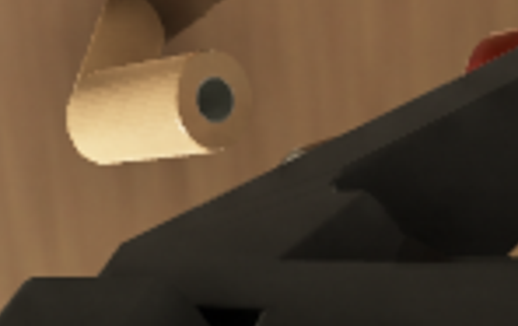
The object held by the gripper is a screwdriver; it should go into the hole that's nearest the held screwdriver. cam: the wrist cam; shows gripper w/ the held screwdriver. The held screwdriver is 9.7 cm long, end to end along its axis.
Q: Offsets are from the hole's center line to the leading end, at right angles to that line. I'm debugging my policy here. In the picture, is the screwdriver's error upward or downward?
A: Downward
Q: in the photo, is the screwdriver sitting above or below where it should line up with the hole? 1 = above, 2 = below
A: 2
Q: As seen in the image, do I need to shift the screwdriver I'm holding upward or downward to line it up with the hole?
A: upward
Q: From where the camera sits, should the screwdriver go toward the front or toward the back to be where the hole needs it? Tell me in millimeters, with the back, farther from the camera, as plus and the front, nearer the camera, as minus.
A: -9.0 mm
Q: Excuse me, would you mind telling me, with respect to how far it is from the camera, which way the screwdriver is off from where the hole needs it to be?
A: Too far from the camera
